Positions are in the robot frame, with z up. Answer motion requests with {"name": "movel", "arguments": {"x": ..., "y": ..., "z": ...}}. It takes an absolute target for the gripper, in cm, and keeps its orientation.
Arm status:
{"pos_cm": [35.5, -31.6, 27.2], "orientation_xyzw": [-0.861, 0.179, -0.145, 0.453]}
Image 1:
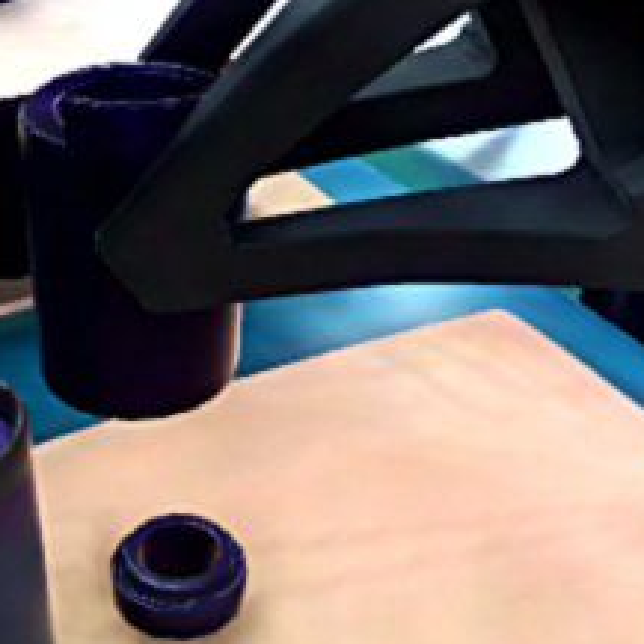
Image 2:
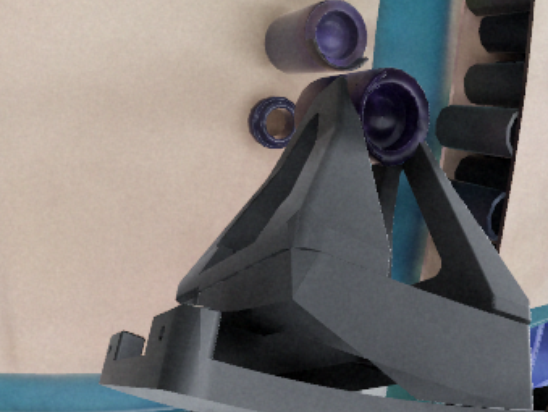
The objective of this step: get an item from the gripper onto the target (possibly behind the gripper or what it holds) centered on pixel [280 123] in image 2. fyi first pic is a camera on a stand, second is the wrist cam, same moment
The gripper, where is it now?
[35.5, -31.6, 27.2]
